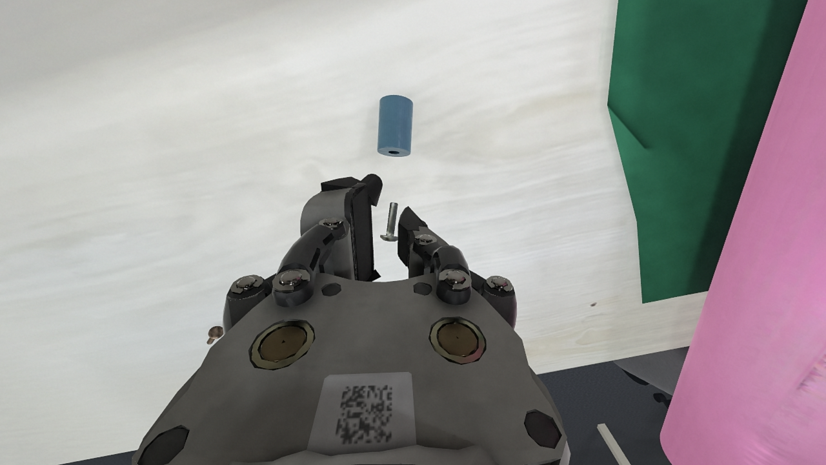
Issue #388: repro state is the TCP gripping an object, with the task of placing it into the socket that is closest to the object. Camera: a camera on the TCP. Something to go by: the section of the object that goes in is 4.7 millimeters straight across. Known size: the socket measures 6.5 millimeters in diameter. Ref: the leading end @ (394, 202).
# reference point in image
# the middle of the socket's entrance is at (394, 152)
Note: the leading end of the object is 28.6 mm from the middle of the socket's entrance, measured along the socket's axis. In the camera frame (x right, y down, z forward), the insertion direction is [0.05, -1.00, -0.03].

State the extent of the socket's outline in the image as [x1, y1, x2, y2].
[388, 150, 399, 154]
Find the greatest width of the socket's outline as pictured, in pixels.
11 px
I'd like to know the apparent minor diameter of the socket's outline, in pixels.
3 px
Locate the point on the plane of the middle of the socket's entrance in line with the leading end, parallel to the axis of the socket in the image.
(396, 154)
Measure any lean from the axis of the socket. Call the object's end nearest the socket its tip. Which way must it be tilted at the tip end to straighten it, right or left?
left
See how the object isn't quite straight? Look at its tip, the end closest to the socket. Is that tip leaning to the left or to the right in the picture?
Right
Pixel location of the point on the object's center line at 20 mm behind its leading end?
(389, 236)
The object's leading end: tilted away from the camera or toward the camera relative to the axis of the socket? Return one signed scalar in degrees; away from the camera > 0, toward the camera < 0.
0
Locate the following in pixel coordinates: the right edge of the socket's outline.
(399, 152)
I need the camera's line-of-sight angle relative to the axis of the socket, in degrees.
74°
